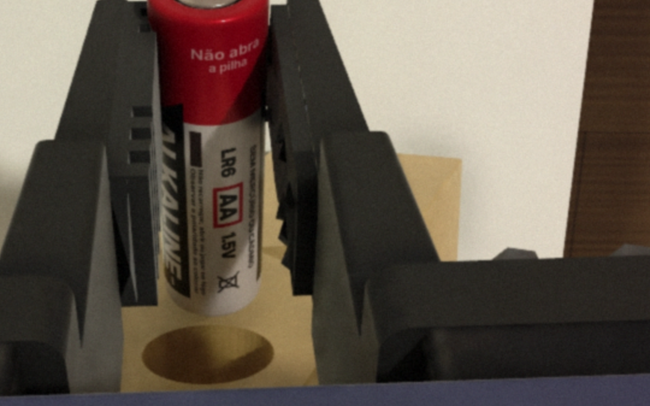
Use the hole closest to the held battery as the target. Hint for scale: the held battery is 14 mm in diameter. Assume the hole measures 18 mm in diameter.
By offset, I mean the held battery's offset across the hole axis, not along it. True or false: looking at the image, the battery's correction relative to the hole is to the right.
False

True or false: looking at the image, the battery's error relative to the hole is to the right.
True

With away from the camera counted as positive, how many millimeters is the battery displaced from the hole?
12 mm

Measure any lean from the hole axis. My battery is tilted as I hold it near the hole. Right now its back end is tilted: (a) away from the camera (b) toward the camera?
b
